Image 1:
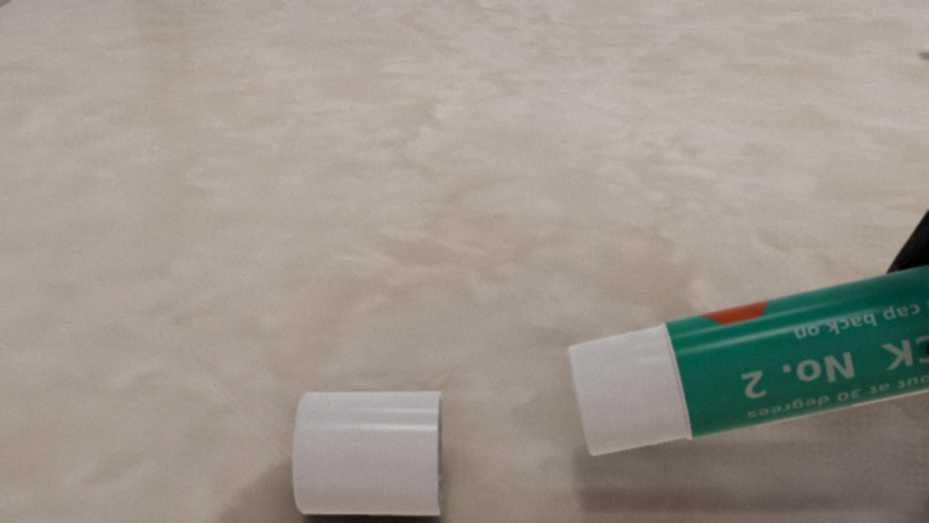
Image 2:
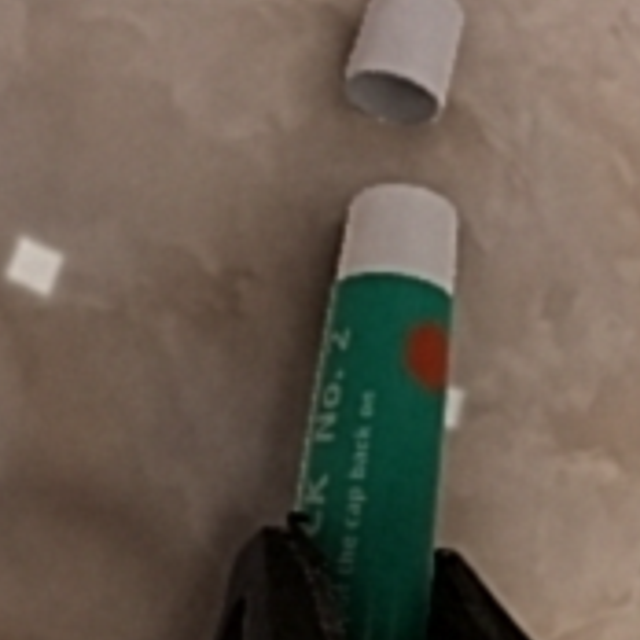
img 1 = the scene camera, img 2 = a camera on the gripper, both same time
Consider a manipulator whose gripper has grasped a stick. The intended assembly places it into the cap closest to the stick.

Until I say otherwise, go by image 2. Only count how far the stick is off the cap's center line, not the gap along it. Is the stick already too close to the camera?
Yes
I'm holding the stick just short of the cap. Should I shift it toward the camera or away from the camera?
I should shift it away from the camera.
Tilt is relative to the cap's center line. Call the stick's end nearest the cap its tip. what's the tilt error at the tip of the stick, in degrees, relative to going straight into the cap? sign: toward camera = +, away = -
-13°
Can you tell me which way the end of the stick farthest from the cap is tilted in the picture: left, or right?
Right
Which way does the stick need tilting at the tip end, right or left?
Right
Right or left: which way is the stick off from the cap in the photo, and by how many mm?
Right, 7.5 mm
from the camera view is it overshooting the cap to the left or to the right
to the right
